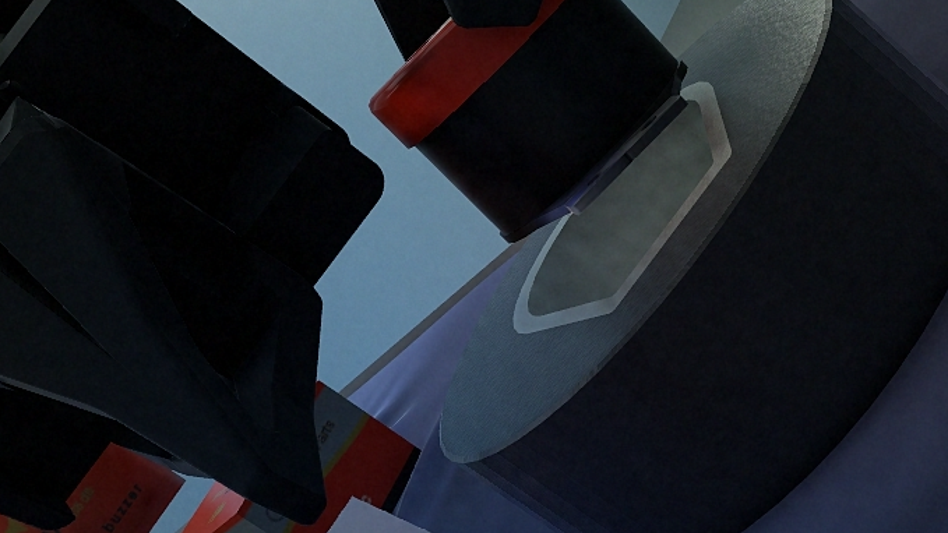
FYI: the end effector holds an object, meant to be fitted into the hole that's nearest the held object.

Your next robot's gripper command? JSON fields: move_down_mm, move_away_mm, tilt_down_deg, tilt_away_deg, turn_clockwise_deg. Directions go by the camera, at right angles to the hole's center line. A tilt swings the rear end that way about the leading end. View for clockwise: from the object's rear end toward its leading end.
{"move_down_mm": 6.5, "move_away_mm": -0.3, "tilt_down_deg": 7, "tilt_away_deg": -3, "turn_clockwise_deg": 0}

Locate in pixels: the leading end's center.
[601, 154]

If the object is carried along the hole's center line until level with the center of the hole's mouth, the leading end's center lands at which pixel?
[639, 184]
